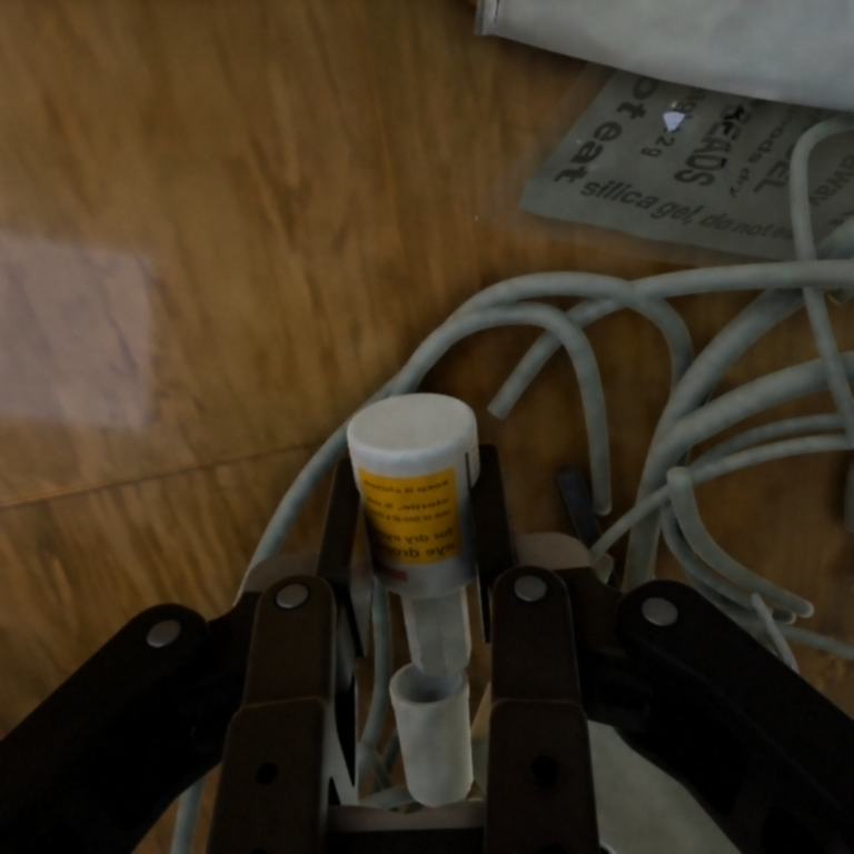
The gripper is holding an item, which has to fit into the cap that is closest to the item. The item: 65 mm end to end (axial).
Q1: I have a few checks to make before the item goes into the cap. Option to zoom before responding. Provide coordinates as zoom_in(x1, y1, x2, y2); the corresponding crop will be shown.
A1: zoom_in(300, 480, 660, 840)
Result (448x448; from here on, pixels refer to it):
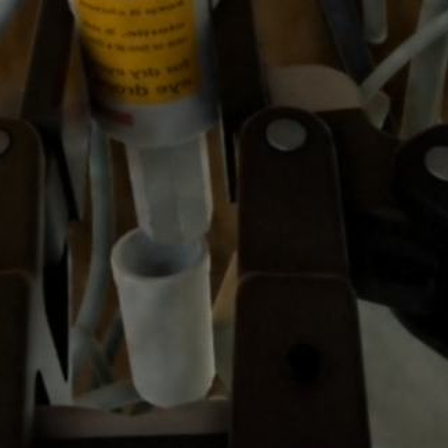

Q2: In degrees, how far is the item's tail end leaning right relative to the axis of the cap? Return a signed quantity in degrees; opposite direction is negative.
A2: -1

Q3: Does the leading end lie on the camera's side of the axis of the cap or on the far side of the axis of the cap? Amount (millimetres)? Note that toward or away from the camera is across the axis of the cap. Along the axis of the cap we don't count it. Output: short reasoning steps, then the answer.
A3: Leading end at (175, 215), cap at (159, 250)
Gap along the axis ≈ 7.4 mm
Pushed straight in, it lands at (179, 248)
Its miss has a component of 0.8 px towards the camera
Scale that way ≈ 3.14 px/mm
Offset = 0.8 / 3.14 = 0.3 mm
Answer: 0.3 mm to the camera's side

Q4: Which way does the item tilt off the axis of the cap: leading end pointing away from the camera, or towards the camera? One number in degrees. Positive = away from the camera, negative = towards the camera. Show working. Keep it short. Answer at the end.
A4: If it were straight, the item would be seen about 57° from end-on
It's seen about 42° from end-on
Its tail end leans 57 - 42 = 15° towards the camera, so its leading end points away from the camera
Answer: 15

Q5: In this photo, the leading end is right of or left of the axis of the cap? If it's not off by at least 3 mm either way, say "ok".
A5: Right

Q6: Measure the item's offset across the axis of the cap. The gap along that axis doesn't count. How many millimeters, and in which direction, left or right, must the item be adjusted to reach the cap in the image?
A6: 3.9 mm, left

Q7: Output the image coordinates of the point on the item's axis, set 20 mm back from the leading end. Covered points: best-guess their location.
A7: (165, 138)

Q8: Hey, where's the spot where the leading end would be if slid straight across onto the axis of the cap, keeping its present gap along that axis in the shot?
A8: (155, 217)

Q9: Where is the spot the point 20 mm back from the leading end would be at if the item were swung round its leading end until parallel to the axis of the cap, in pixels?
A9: (165, 122)
